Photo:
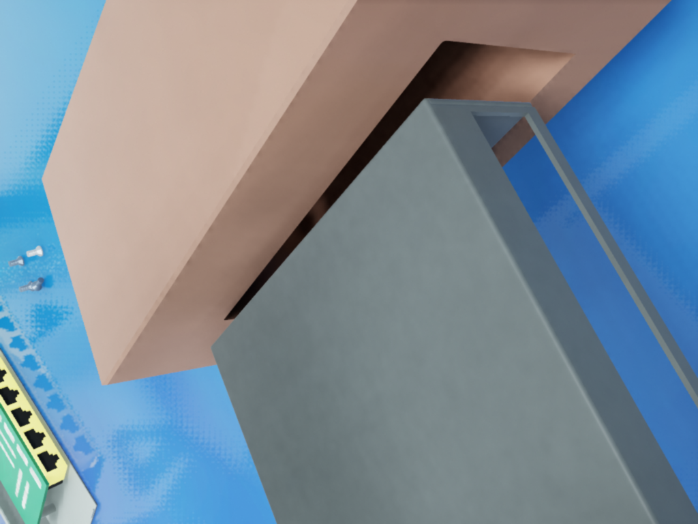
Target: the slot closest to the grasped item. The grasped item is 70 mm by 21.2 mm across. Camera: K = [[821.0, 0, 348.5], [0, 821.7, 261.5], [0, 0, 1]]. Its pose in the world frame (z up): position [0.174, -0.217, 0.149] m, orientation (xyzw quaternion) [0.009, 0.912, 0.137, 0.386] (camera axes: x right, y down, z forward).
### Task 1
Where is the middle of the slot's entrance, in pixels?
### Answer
(375, 205)
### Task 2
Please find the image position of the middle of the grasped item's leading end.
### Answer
(348, 240)
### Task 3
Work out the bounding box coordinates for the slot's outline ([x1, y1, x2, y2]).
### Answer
[223, 40, 575, 320]
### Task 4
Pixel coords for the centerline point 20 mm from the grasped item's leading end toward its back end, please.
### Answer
(399, 349)
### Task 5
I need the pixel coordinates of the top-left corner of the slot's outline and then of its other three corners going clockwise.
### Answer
(443, 40), (575, 53), (335, 303), (223, 320)
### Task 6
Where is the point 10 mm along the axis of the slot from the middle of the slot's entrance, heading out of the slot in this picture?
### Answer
(399, 255)
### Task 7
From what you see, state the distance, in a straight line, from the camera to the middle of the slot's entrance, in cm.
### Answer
14.0 cm
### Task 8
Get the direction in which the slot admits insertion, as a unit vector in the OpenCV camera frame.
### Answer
[-0.38, -0.85, 0.37]
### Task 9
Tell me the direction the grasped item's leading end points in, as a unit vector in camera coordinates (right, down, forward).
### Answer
[-0.39, -0.85, 0.35]
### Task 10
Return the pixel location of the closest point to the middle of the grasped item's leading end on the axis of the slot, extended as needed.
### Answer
(388, 232)
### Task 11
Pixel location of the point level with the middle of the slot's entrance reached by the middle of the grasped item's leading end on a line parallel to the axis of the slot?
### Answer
(335, 211)
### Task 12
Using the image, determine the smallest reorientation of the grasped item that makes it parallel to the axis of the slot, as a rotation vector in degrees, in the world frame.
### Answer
[1, 1, 0]
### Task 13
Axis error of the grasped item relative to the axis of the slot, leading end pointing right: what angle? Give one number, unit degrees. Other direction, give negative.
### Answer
-0.8
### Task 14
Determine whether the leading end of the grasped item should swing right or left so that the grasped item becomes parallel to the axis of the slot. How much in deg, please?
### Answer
0.8° right
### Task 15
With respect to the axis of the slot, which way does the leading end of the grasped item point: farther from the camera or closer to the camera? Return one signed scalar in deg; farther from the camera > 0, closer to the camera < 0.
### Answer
-1.3
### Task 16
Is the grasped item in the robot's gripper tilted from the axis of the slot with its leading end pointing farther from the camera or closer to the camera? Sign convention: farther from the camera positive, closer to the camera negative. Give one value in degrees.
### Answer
-1.3
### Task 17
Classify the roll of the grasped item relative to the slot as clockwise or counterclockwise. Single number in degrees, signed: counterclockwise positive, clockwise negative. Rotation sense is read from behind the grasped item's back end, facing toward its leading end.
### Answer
-1.4
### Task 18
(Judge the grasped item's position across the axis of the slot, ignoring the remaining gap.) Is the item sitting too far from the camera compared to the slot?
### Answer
No
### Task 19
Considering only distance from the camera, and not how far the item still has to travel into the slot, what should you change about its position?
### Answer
Move it farther from the camera
